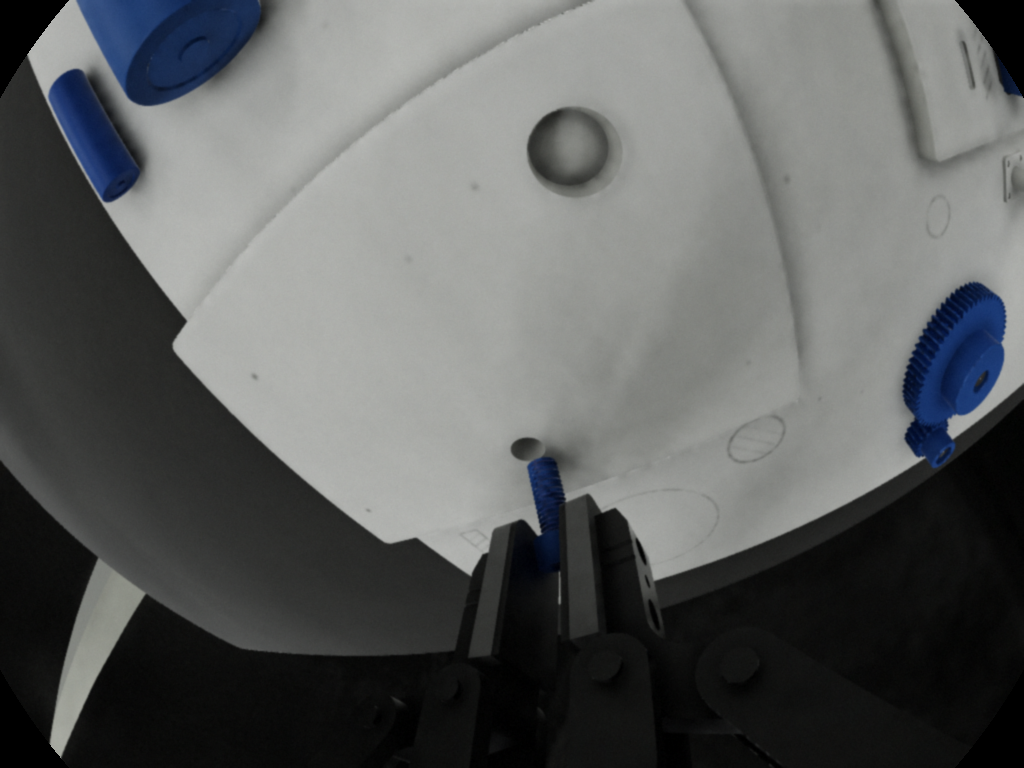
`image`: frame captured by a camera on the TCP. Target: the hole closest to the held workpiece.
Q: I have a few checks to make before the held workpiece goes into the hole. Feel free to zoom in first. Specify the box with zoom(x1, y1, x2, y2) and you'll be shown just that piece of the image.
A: zoom(460, 400, 610, 550)
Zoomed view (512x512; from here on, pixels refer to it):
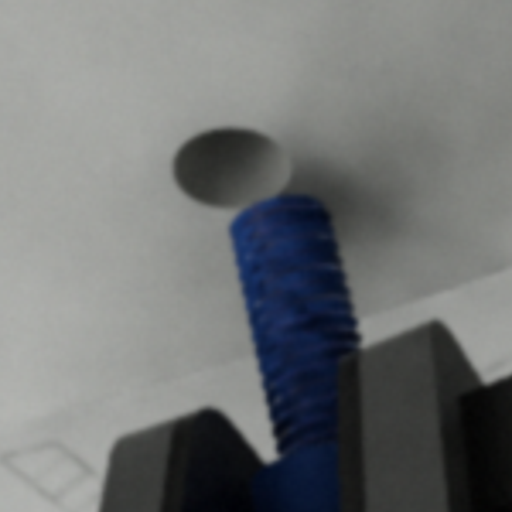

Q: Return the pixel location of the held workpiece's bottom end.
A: (279, 219)

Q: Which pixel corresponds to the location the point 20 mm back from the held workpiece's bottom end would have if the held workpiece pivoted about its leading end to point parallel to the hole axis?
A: (282, 438)

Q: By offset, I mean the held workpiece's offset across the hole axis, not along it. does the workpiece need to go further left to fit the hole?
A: yes

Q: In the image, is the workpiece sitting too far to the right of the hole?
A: Yes

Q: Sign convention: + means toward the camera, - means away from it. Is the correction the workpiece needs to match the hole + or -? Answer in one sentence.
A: The correction is +.

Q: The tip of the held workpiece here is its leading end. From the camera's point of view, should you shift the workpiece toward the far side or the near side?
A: The near side

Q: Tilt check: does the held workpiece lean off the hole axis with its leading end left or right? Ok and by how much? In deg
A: left, 11.1°

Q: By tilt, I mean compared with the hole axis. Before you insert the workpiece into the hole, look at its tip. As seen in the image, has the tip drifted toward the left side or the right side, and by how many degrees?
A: The left side, 11.1 degrees

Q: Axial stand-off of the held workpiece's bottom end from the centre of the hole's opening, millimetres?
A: 3.5 mm

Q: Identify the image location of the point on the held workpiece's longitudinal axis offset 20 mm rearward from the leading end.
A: (335, 463)

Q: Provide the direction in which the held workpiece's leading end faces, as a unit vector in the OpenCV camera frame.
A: [-0.16, -0.77, 0.61]

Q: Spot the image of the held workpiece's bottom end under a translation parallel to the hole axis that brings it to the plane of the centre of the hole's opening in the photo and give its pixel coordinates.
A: (278, 186)

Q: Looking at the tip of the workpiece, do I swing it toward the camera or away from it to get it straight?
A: Away

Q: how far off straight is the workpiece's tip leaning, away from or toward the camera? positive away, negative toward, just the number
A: -15.0°

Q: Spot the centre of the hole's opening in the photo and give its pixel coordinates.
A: (231, 170)

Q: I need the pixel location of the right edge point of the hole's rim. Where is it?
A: (289, 170)
